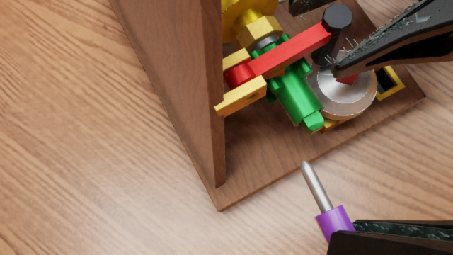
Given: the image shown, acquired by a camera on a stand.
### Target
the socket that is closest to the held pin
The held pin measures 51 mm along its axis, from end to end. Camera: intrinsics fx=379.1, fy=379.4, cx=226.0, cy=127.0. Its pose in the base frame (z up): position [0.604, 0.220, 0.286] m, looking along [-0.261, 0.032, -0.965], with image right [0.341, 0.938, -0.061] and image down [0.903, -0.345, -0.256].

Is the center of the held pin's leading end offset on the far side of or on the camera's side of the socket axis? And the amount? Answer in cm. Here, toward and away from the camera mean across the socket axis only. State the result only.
0.0 cm
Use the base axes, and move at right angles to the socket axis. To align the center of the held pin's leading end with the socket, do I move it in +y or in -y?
-y
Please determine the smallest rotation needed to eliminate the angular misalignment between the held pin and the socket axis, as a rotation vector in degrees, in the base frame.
[0, 2, 5]
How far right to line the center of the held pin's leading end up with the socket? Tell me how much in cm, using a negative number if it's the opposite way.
-0.5
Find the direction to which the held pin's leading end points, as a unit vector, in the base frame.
[-1.00, -0.06, -0.04]
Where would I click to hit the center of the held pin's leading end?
[302, 161]
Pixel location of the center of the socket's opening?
[252, 97]
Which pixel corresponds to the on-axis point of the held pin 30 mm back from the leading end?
[333, 221]
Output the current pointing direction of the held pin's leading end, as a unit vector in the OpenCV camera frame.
[-0.39, -0.87, 0.30]
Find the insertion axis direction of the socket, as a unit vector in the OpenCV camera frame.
[-0.48, -0.84, 0.25]
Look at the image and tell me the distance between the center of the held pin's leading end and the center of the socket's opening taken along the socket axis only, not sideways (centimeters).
4.0 cm
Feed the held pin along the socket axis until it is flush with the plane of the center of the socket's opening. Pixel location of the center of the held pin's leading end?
[260, 92]
